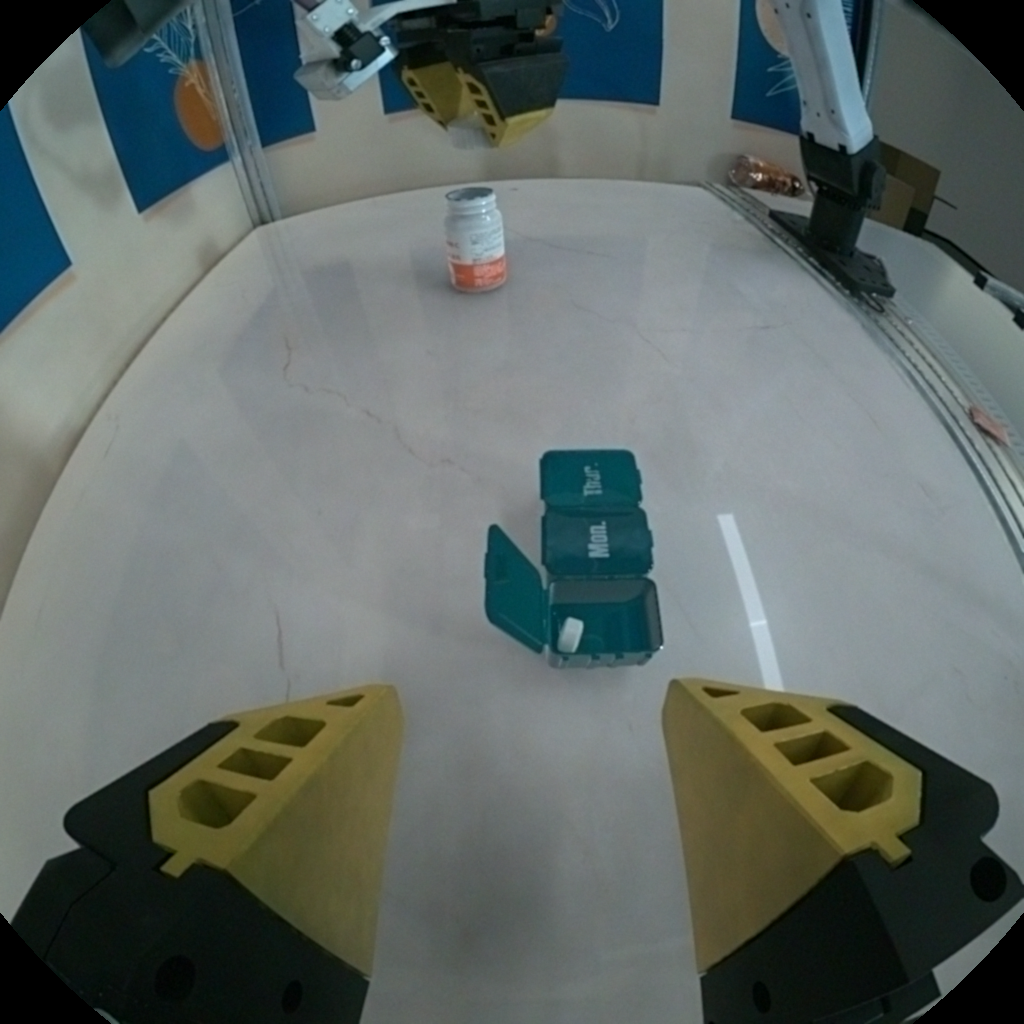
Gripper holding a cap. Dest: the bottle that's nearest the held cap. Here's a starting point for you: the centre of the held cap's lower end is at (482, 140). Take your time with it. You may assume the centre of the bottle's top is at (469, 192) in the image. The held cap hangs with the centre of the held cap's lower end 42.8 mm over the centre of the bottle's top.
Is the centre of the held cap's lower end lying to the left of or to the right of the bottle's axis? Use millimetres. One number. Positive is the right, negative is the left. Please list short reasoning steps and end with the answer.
Bottom at (482, 140), bottle at (469, 192)
Gap along the axis ≈ 42.8 mm
Pushed straight on, it lands at (487, 198)
Its miss has a component of 17.3 px to the right
Scale that way ≈ 1.43 px/mm
Offset = 17.3 / 1.43 = 12.1 mm
Answer: 12.1
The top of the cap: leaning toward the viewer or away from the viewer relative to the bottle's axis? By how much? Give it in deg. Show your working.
If it were straight, the cap would be seen about 82° from end-on
It's seen about 73° from end-on
Its top leans 82 - 73 = 9° toward the viewer, so its bottom points away from the viewer
Answer: 9° toward
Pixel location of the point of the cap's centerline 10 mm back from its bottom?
(481, 127)
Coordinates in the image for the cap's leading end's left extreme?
(449, 144)
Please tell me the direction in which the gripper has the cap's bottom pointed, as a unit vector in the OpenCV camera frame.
[0.03, 0.43, 0.90]
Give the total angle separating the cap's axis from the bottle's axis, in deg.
9
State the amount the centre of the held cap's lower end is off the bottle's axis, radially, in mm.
24.2
